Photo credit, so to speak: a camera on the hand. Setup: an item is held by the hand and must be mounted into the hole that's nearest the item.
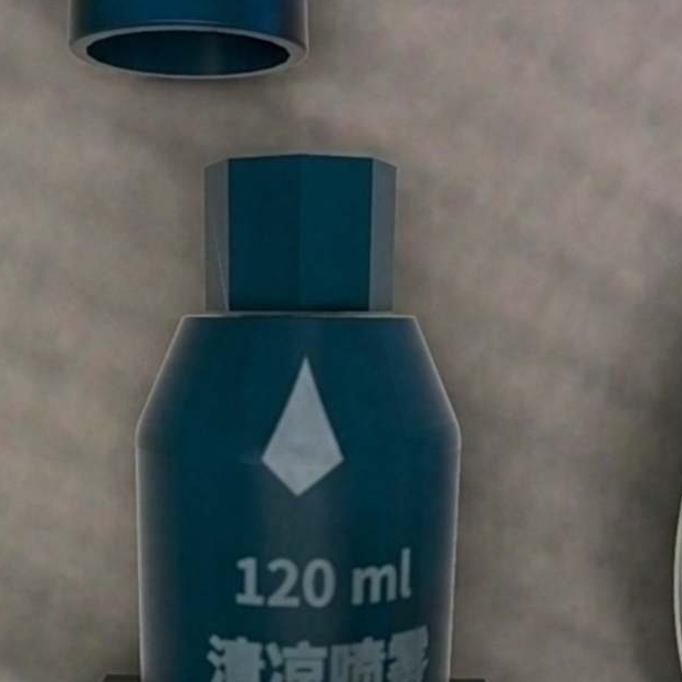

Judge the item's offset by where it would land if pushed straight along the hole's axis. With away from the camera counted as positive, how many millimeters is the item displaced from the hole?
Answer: -2.8 mm

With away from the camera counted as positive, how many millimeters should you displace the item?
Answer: 2.8 mm

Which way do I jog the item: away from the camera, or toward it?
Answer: away

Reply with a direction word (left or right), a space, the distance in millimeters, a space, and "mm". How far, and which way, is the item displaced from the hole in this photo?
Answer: right 13.8 mm

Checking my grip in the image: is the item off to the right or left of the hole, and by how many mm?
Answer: Right, 13.8 mm
